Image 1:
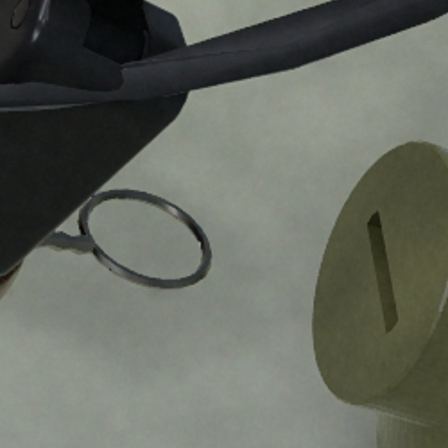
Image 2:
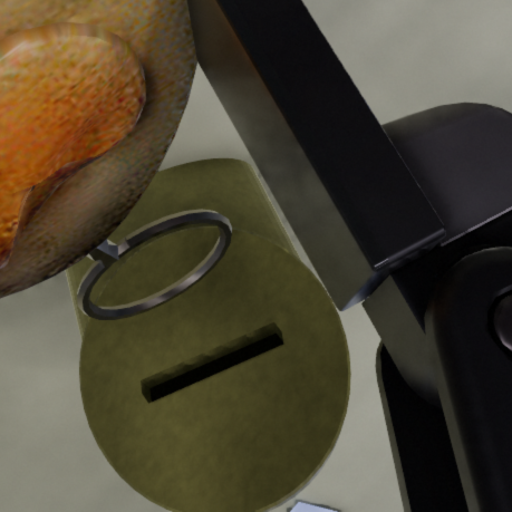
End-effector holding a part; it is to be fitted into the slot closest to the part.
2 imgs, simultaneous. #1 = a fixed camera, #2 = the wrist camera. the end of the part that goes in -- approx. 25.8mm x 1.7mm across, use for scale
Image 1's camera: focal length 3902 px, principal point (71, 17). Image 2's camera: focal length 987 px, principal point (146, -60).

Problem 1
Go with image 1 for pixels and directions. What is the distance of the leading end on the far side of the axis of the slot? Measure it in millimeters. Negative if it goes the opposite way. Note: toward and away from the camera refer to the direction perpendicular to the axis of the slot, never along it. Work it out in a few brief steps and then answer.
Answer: Leading end at (211, 250), slot at (382, 271)
Gap along the axis ≈ 32.9 mm
Pushed straight in, it lands at (364, 297)
Its miss has a component of 9.7 px further from the camera
Scale that way ≈ 2.53 px/mm
Offset = 9.7 / 2.53 = 3.8 mm
Final answer: 3.8
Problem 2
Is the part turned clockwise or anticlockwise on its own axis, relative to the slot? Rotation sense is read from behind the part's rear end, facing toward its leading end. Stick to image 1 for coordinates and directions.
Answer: anticlockwise
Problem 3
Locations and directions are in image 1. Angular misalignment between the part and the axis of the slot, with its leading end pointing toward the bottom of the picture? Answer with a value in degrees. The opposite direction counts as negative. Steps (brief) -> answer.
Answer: Leading end at (211, 250)
20 mm back along its center line: (108, 232)
If it were straight, that would be at (115, 221)
The difference has a component of 12.9 px toward the bottom of the picture
At about 5.54 px/mm, that's 12.9 / 5.54 = 2.3 mm
Its rear end leans asin(2.3 / 20) = 7° that way, so its leading end points toward the top of the picture
Final answer: -7
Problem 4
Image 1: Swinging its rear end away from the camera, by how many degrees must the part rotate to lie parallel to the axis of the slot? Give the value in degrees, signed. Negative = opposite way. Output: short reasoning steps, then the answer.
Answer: If it were straight, the part would be seen about 65° from end-on
It's seen about 70° from end-on
Its rear end leans 70 - 65 = 5° further from the camera, so its leading end points nearer to the camera
Final answer: -5
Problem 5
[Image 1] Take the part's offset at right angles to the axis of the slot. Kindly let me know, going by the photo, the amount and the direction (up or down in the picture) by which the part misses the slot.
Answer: Down, 5.6 mm
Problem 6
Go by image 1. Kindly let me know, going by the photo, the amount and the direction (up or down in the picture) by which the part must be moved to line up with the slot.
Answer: Up, 5.6 mm
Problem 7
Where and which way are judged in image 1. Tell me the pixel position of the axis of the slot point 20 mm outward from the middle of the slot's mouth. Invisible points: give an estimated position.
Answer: (289, 242)
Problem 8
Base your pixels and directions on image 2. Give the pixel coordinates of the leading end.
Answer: (172, 294)
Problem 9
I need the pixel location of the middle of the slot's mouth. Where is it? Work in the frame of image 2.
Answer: (212, 362)
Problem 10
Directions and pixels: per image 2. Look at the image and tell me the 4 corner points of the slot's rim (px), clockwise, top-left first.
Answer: (137, 381), (276, 320), (286, 342), (145, 404)
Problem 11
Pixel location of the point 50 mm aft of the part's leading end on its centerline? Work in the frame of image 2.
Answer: (95, 159)
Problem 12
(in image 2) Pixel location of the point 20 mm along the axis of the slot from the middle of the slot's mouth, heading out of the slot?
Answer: (201, 345)
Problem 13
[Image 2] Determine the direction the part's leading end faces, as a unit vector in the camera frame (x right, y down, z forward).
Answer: [0.21, 0.60, 0.77]
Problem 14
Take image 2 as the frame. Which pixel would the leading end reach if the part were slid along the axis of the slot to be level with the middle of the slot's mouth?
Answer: (193, 328)
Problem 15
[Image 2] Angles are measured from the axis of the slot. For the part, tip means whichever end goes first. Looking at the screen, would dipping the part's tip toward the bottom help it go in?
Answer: No
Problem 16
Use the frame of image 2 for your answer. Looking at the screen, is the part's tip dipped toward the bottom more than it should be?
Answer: Yes
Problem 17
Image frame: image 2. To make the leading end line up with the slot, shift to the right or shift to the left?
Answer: right
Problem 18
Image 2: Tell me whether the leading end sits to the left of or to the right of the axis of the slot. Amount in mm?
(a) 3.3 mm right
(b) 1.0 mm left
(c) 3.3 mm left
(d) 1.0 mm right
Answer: c
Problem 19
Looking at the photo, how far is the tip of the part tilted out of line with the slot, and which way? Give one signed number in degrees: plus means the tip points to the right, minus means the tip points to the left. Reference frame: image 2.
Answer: 4°
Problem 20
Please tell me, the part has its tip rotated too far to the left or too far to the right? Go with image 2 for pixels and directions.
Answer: Too far to the right.
